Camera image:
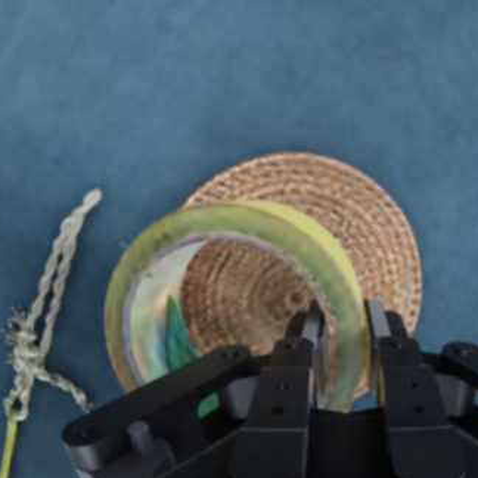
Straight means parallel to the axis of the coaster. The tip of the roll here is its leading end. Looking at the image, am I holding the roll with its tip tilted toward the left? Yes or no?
No

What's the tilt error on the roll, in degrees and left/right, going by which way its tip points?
13° right

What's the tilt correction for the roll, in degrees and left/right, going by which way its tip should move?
13° left

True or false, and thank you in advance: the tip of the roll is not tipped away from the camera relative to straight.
False

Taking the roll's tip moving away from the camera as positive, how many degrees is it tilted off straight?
2°

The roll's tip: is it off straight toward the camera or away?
Away, by 2°.

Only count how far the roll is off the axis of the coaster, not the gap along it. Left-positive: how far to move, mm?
-19.2 mm

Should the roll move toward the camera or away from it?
away

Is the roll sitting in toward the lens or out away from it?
in
